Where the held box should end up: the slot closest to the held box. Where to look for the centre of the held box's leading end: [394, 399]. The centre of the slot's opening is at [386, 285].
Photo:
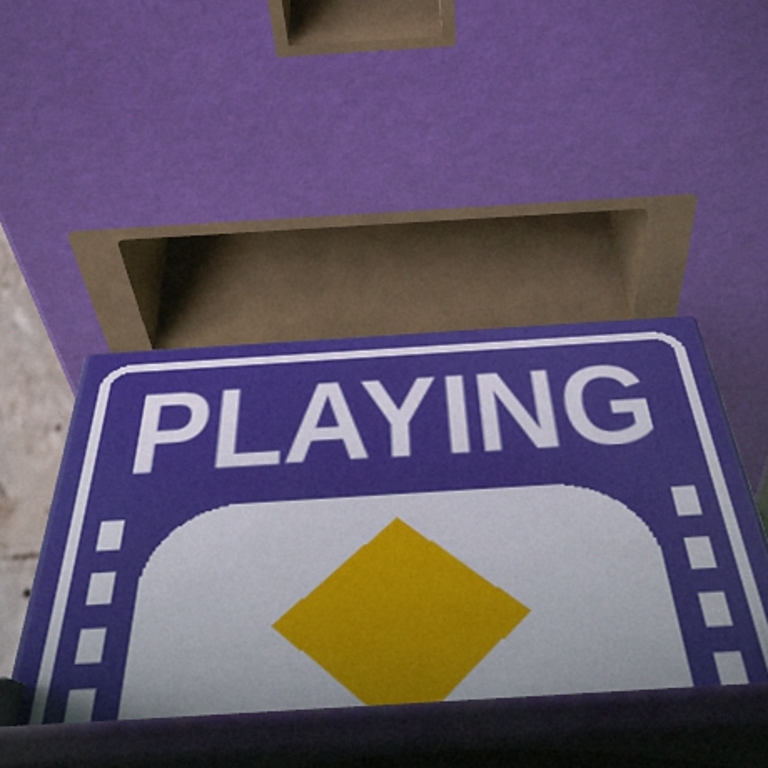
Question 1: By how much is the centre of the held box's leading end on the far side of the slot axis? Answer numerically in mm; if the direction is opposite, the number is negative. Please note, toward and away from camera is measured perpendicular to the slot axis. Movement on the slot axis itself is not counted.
-11.1
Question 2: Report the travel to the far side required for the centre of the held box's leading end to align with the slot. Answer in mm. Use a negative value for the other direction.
+11.1
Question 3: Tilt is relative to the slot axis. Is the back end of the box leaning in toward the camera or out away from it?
toward
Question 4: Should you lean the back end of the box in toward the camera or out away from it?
away
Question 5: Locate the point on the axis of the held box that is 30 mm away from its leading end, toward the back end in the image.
[405, 661]
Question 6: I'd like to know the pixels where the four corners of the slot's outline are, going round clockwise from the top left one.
[115, 240], [649, 208], [632, 326], [153, 353]
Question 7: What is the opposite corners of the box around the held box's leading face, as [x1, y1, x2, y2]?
[83, 311, 696, 477]
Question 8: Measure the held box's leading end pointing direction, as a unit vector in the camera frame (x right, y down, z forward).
[-0.03, -0.65, 0.76]
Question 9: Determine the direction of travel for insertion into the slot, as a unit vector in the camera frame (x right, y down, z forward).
[-0.03, -0.74, 0.68]
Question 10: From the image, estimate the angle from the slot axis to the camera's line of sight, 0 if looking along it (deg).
49°
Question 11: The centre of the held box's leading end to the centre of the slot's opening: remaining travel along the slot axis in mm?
25.2 mm
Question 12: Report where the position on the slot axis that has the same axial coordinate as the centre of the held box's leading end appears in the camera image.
[393, 457]
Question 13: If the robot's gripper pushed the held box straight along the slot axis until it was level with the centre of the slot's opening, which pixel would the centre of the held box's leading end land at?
[387, 223]
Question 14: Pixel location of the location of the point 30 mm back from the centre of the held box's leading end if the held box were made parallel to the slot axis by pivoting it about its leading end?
[405, 682]
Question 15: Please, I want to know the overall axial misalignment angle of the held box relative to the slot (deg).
7°
